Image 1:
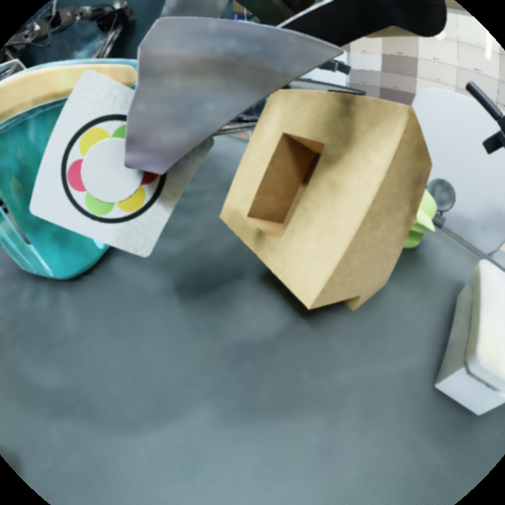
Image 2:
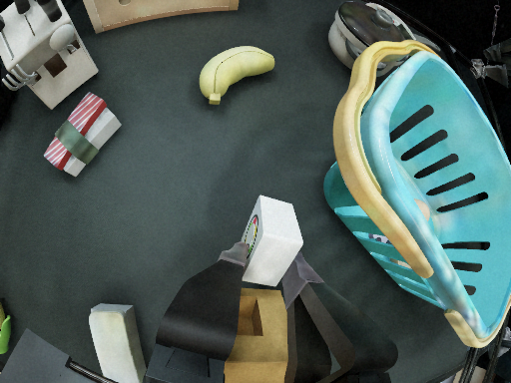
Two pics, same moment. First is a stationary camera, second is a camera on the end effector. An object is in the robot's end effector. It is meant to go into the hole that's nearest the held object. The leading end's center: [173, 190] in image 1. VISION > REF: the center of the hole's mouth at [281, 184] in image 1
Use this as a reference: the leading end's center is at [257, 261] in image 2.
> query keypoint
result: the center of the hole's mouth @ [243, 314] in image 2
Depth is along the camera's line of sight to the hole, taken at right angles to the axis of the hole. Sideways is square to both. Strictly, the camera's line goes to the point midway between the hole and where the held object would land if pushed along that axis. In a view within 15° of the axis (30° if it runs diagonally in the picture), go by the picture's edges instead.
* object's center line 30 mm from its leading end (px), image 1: [84, 147]
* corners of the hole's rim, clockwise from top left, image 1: [282, 132], [326, 144], [278, 244], [246, 216]
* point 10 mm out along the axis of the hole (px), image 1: [260, 176]
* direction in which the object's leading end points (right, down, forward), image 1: [0.71, 0.32, 0.63]
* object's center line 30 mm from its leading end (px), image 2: [274, 226]
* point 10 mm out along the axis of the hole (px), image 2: [245, 303]
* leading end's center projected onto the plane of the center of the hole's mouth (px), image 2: [247, 302]
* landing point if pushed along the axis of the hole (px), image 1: [262, 208]
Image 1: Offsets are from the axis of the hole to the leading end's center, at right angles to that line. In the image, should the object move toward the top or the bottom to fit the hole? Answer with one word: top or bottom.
top
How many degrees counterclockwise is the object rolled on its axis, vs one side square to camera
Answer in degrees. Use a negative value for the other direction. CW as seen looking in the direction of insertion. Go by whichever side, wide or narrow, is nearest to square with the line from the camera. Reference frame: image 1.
-12.0
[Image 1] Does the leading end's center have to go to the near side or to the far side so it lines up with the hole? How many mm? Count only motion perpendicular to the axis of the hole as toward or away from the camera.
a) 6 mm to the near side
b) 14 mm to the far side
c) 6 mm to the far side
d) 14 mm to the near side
a
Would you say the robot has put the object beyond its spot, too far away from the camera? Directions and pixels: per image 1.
Yes
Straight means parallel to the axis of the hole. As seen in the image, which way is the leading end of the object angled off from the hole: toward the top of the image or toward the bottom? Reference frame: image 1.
bottom
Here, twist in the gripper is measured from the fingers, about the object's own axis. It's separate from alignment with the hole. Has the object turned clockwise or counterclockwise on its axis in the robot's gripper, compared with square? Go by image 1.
counterclockwise
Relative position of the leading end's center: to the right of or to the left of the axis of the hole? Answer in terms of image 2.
right
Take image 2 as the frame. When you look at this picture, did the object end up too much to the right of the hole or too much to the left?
right
